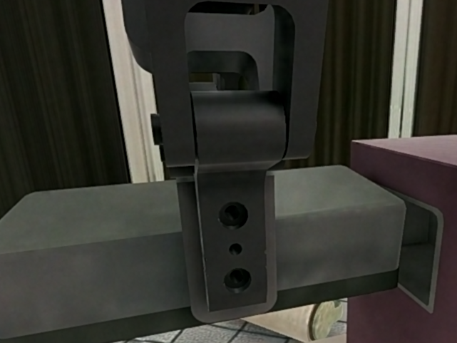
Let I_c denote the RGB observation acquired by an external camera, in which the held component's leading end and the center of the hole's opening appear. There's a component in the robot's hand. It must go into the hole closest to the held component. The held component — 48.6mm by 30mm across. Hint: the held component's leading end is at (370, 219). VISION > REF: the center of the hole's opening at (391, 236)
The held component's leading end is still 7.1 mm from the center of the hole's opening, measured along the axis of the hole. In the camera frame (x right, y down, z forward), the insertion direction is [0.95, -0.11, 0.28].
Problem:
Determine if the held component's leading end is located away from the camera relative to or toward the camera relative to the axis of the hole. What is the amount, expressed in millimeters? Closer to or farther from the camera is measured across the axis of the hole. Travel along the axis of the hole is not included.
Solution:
away, 0.9 mm
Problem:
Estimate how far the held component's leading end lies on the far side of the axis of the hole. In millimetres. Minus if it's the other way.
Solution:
0.9
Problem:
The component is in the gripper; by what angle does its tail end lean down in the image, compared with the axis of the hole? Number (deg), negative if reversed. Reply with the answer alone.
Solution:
1
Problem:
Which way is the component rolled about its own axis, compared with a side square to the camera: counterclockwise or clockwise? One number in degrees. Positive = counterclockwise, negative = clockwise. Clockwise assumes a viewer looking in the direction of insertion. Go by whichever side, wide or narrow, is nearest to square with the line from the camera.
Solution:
-25
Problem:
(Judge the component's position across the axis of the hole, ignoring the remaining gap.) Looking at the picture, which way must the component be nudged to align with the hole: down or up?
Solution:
Down
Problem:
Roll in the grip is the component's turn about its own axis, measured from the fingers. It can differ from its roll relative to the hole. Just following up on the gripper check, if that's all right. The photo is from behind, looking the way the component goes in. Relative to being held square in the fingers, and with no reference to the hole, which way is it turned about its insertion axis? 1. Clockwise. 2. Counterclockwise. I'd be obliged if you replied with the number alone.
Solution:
1
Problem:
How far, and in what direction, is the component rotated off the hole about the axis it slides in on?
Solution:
5 degrees clockwise
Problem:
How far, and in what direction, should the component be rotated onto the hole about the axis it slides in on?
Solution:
5 degrees counterclockwise
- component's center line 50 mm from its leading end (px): (231, 238)
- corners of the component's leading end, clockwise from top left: (345, 164), (410, 202), (401, 288), (342, 232)
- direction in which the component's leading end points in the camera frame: [0.95, -0.13, 0.28]
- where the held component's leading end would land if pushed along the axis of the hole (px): (387, 217)
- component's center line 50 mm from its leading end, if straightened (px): (231, 236)
